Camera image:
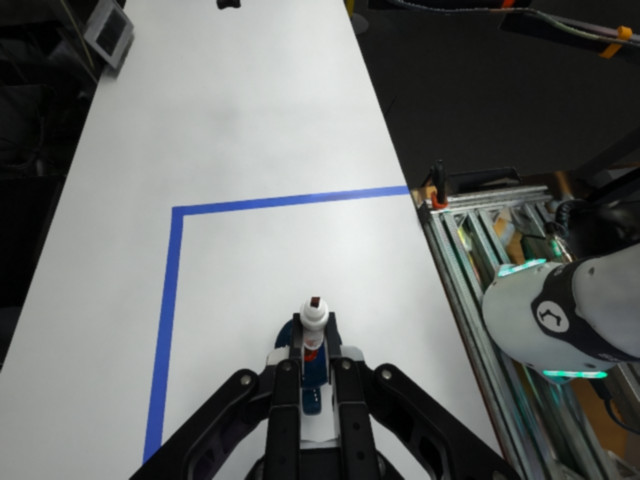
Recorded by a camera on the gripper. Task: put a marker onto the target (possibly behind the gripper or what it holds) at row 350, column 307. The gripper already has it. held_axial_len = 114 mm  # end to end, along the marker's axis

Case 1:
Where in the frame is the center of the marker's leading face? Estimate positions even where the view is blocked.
(312, 339)
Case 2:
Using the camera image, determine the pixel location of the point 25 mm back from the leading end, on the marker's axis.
(313, 333)
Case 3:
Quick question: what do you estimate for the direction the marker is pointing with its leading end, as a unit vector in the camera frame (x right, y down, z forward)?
[-0.04, 0.52, 0.85]
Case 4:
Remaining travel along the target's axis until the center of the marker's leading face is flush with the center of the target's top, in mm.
Hard to tell from nearly end-on: roughly 0 to 25 mm. A side view would settle it.
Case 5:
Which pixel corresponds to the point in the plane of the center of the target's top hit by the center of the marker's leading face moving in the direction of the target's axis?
(312, 339)
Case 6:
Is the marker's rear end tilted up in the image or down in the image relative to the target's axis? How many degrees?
8° up
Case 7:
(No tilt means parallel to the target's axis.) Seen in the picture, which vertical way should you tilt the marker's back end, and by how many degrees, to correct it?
Down, 8°
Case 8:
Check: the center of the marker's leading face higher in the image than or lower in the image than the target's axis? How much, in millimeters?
9 mm higher
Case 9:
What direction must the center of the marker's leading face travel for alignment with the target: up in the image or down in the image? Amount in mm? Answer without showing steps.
9 mm down
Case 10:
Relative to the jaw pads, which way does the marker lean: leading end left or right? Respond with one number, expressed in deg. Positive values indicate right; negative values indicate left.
0
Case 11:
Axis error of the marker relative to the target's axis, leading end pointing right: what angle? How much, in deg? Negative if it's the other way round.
0
